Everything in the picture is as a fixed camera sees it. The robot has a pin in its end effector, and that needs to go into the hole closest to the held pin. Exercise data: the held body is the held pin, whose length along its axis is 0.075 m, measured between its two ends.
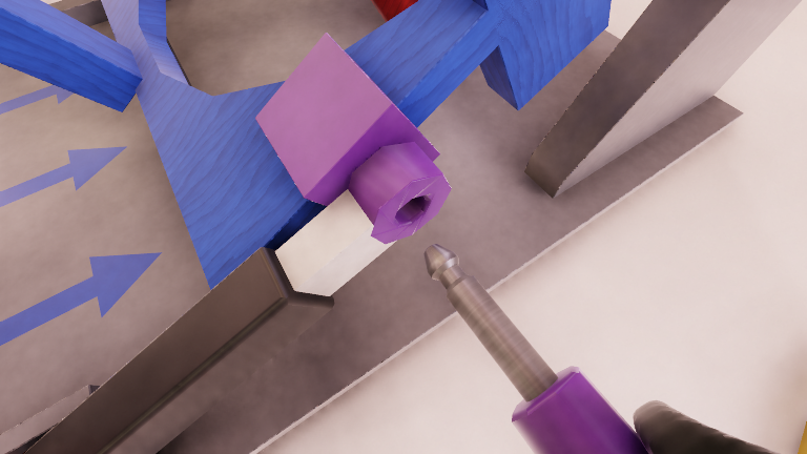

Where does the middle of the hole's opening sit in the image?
[411, 211]

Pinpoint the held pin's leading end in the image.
[430, 248]

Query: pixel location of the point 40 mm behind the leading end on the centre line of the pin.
[551, 401]

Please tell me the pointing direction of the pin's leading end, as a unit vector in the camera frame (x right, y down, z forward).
[-0.56, -0.71, 0.43]

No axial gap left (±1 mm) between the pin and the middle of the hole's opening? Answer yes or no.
No

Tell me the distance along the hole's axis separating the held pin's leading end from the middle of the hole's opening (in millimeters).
8.2 mm

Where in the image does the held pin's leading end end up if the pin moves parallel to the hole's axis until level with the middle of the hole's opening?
[410, 224]

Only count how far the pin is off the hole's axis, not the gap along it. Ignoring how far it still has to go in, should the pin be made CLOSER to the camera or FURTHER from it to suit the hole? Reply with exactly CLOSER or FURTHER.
CLOSER

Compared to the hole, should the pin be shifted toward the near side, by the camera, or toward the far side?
Toward the near side, 5.8 mm.

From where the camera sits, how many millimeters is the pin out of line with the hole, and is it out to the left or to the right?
2.2 mm, to the left

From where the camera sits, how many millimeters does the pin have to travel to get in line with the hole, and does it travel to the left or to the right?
2.2 mm, to the right

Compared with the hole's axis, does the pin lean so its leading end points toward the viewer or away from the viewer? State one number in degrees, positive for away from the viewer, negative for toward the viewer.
2
